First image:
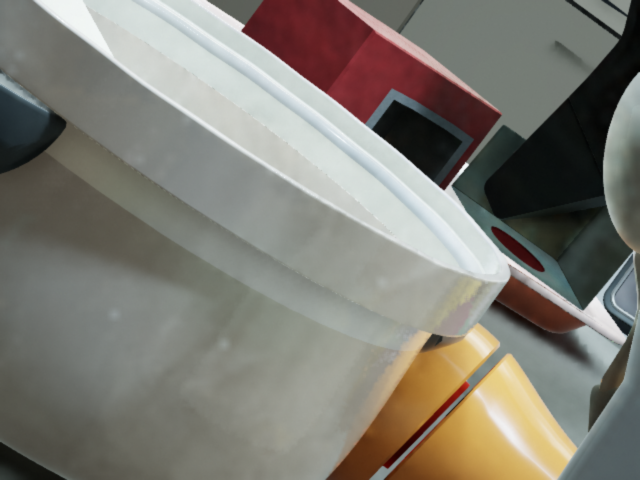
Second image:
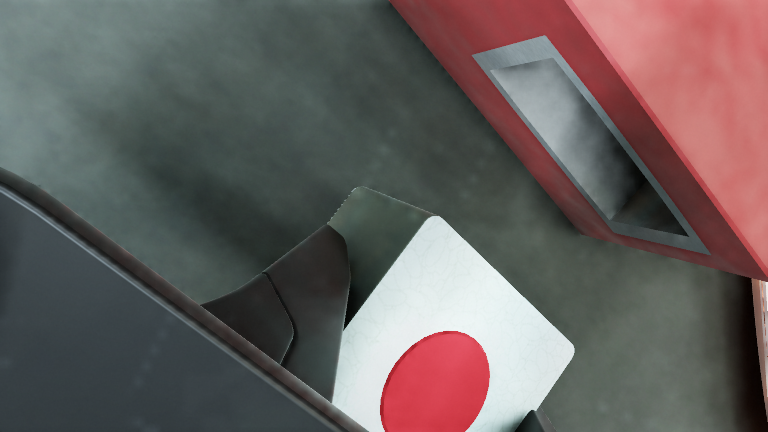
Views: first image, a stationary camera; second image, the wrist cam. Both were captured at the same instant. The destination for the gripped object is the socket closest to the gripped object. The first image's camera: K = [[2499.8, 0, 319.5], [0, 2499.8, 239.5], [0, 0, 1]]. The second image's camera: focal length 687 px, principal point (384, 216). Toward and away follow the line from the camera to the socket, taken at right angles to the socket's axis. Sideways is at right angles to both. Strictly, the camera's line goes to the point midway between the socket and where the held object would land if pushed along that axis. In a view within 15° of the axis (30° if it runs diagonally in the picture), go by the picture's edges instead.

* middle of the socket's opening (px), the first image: (404, 154)
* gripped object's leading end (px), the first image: (491, 181)
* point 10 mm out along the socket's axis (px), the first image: (427, 173)
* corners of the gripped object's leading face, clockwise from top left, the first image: (501, 122), (531, 180), (482, 238), (449, 183)
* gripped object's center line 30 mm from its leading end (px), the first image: (576, 241)
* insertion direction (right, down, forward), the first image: [-0.62, -0.55, 0.56]
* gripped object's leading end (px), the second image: (469, 265)
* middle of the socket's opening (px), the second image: (585, 149)
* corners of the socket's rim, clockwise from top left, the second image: (488, 70), (554, 57), (691, 237), (608, 220)
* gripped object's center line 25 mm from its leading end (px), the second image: (373, 397)
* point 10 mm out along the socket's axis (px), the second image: (547, 188)
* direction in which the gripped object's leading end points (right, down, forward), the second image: [0.60, -0.79, 0.14]
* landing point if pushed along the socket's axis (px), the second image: (602, 129)
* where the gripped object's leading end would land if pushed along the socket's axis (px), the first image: (417, 120)
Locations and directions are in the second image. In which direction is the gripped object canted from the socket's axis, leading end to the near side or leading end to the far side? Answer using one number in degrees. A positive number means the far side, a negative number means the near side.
0
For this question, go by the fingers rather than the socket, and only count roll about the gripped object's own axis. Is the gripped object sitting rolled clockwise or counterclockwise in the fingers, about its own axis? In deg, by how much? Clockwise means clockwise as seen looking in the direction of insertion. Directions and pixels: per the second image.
clockwise, 14°
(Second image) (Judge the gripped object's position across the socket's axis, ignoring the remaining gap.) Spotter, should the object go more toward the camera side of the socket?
No
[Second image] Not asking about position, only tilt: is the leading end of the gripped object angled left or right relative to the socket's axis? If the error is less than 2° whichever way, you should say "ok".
left
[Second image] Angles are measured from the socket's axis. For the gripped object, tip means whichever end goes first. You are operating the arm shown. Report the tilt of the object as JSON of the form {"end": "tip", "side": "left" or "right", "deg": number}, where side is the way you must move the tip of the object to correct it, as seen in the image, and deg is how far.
{"end": "tip", "side": "right", "deg": 8}
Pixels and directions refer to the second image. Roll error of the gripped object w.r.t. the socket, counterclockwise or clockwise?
clockwise
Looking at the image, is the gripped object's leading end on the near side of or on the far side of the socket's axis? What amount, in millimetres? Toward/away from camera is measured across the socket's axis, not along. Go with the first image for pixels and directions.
near side, 5.7 mm
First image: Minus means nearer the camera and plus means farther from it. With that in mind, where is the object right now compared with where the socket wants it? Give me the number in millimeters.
-5.7 mm
